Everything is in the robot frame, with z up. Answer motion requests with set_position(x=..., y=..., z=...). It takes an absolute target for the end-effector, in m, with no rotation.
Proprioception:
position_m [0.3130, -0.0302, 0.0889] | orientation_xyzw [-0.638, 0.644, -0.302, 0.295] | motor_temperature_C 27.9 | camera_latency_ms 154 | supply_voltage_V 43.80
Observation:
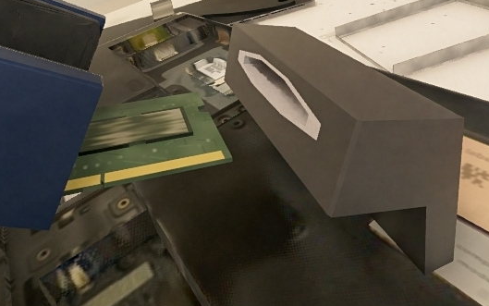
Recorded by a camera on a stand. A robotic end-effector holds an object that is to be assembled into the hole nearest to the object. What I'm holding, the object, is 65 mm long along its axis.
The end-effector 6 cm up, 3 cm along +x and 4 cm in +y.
set_position(x=0.3430, y=0.0098, z=0.1489)
